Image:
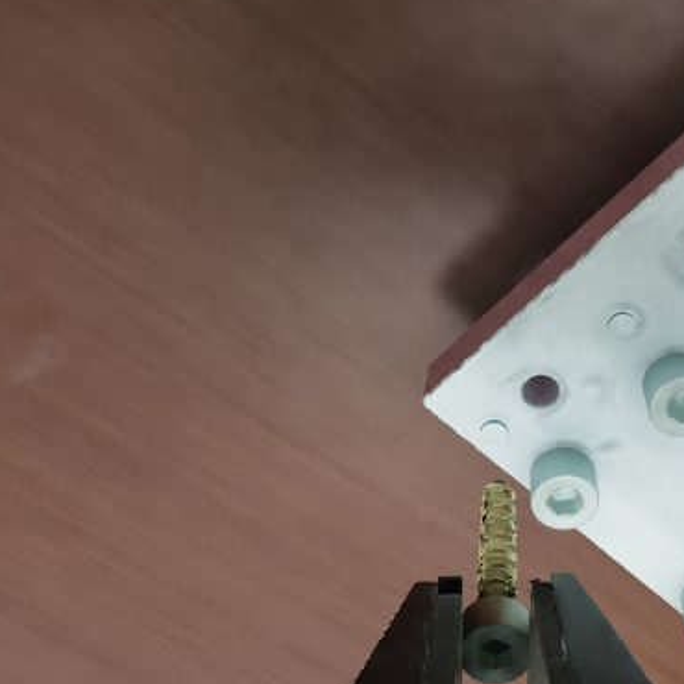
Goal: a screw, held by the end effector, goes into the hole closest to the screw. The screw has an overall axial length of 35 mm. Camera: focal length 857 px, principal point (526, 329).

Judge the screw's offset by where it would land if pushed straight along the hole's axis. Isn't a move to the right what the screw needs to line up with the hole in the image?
Yes
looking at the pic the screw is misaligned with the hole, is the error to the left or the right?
to the left
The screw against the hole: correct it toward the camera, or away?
away
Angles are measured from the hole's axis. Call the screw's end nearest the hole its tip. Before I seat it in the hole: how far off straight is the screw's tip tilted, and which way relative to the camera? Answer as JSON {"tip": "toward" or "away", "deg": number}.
{"tip": "away", "deg": 9}
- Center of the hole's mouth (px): (540, 391)
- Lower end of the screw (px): (499, 491)
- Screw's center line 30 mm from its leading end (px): (496, 624)
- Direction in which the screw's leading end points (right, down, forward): [-0.02, -0.32, 0.95]
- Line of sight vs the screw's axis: 30°
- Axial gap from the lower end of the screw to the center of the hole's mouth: 30.5 mm
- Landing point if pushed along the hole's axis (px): (501, 383)
